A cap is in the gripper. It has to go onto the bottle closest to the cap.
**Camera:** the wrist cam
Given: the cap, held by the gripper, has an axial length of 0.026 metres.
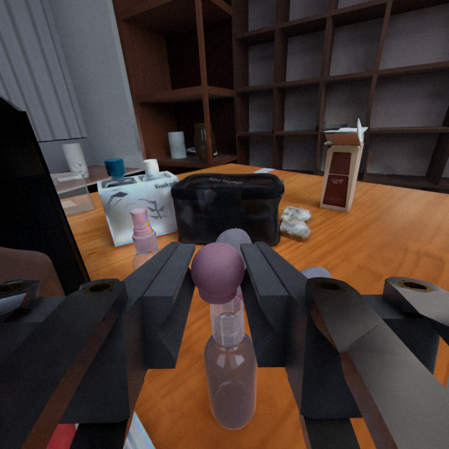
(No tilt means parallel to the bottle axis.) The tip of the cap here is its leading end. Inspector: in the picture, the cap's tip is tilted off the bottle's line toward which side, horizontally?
Left
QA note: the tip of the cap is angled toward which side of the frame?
Left
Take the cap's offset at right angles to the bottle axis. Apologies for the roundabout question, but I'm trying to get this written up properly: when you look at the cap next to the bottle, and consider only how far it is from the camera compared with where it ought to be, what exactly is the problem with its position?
It's too close to the camera
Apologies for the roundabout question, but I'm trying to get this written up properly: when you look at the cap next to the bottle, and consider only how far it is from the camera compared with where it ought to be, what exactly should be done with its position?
Move it farther from the camera
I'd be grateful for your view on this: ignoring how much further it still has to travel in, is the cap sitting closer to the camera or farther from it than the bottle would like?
closer
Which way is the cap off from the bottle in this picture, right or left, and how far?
Left, 4 mm
